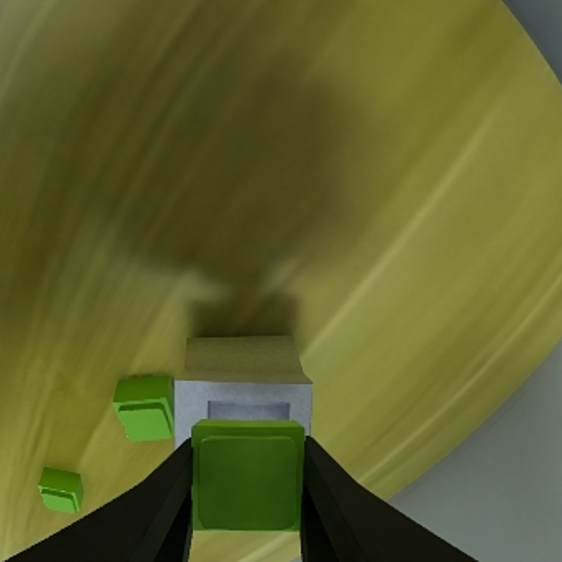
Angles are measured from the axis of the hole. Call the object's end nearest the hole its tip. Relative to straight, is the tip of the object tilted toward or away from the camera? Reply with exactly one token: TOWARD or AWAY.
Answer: AWAY
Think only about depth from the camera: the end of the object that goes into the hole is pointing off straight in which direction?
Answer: Away from the camera
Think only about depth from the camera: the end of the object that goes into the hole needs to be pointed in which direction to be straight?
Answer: Toward the camera
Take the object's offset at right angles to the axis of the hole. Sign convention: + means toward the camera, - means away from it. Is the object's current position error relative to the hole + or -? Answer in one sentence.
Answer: The error is +.
